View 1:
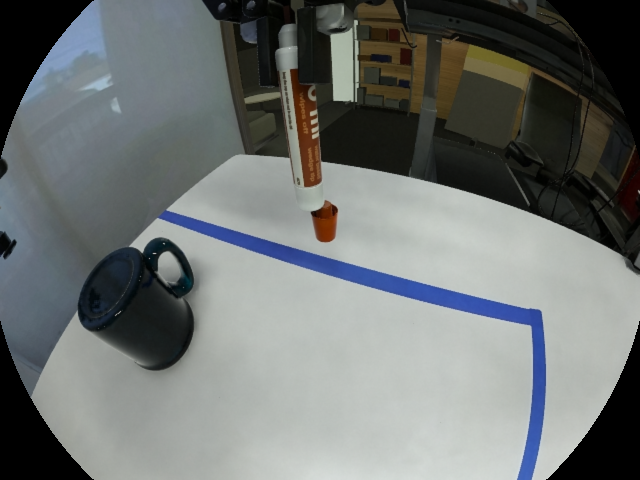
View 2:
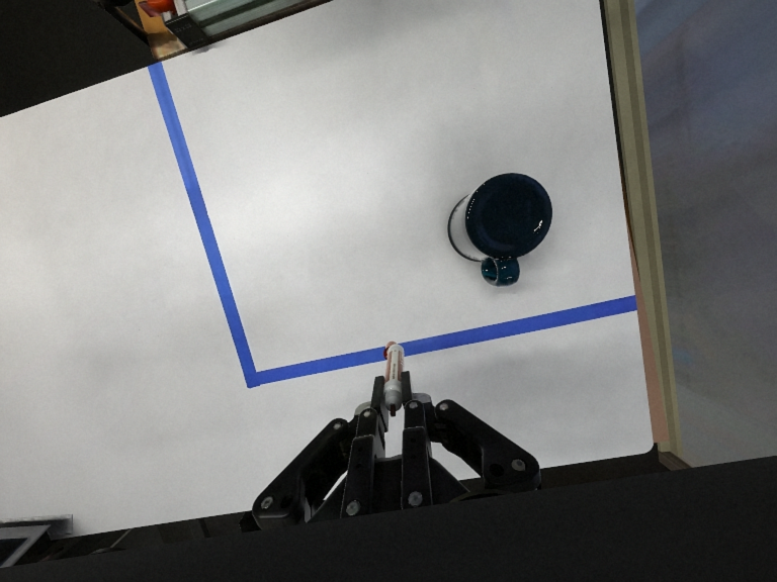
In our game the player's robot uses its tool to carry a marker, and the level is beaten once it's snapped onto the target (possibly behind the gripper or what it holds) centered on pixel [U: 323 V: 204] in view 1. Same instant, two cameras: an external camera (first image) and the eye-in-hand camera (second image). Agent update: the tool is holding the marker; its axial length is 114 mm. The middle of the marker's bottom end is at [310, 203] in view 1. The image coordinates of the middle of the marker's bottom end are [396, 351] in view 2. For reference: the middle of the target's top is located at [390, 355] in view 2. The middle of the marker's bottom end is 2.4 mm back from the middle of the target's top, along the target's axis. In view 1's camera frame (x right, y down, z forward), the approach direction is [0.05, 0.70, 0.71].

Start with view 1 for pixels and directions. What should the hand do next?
Move the marker 8.4 mm right and 1.3 mm away from the camera. Then slide it straight on.
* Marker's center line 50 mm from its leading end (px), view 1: [301, 126]
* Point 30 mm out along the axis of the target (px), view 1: [321, 162]
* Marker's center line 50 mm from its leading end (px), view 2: [395, 371]
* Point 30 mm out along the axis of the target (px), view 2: [389, 367]
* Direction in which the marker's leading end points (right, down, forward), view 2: [0.05, -0.13, 0.99]
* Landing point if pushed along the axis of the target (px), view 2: [396, 350]
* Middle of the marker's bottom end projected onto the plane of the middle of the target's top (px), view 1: [310, 206]

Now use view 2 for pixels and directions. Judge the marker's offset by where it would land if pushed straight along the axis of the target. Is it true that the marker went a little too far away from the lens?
No

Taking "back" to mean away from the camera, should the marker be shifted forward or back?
back

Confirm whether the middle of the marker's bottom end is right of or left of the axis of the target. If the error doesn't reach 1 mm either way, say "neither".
Right

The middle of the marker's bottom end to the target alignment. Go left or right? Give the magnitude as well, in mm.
Left, 5.0 mm
